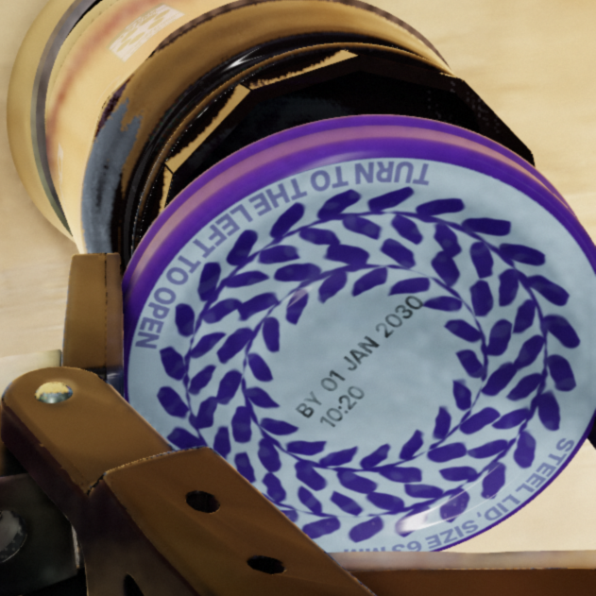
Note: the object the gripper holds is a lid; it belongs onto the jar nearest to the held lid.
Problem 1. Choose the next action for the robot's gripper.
Tilt the lid's rear end 7° right and 10° up in the image, pivoting on its leading end. Shift the lid 2.9 mm right and 7.8 mm up in the image. Then push it straight on.

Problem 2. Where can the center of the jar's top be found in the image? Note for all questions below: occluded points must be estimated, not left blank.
(353, 265)

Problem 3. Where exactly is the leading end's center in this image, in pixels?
(352, 341)

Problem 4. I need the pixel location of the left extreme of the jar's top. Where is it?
(146, 274)

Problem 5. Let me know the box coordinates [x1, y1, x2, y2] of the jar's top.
[148, 56, 551, 455]

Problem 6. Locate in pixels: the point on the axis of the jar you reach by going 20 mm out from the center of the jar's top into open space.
(406, 312)

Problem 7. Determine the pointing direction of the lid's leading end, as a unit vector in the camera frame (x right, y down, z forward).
[0.00, -0.44, 0.90]

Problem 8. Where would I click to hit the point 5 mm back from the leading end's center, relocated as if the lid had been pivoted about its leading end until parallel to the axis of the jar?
(365, 354)

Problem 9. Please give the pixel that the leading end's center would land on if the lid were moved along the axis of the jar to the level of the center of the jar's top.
(331, 318)
